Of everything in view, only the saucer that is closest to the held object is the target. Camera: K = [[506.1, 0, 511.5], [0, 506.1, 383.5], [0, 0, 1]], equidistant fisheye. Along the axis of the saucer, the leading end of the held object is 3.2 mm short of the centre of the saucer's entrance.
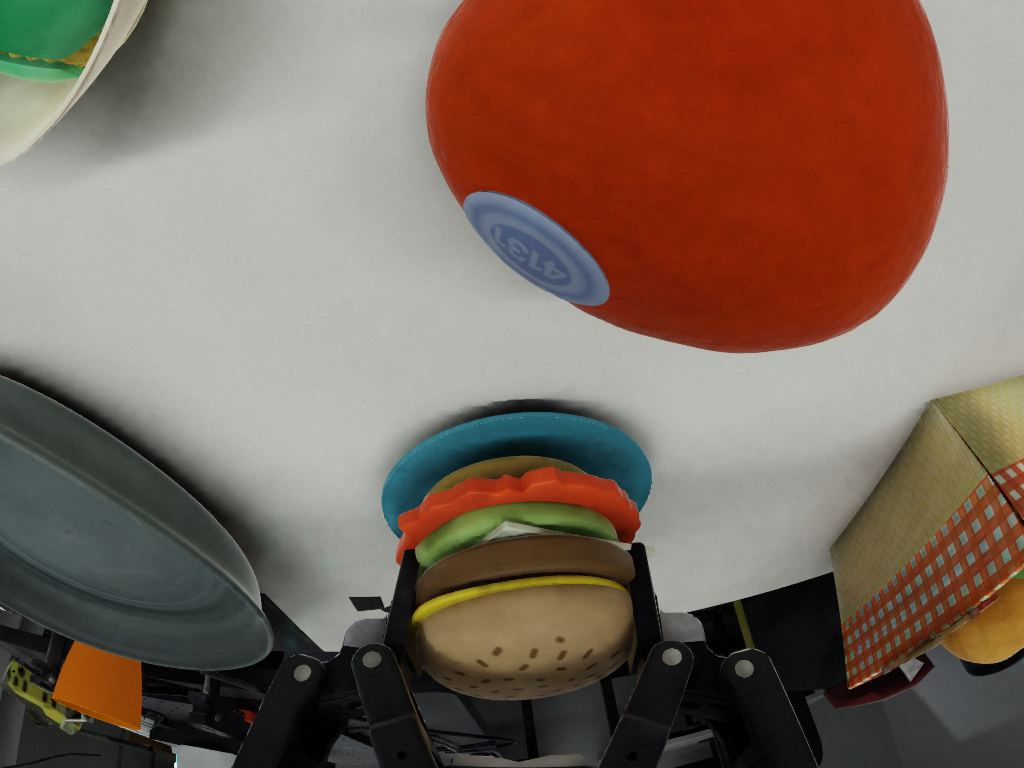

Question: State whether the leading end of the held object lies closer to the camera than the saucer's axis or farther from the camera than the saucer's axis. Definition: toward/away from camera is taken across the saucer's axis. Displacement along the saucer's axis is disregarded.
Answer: closer
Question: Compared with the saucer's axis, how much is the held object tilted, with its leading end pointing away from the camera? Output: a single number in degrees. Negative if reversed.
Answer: -0.8
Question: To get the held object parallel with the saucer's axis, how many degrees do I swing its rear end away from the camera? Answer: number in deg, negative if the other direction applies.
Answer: -0.8
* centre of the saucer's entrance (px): (521, 507)
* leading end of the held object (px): (510, 504)
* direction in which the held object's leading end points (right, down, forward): [-0.10, -0.69, 0.72]
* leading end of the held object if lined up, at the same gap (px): (522, 515)
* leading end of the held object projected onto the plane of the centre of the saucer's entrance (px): (509, 497)
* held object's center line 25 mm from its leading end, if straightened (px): (518, 568)
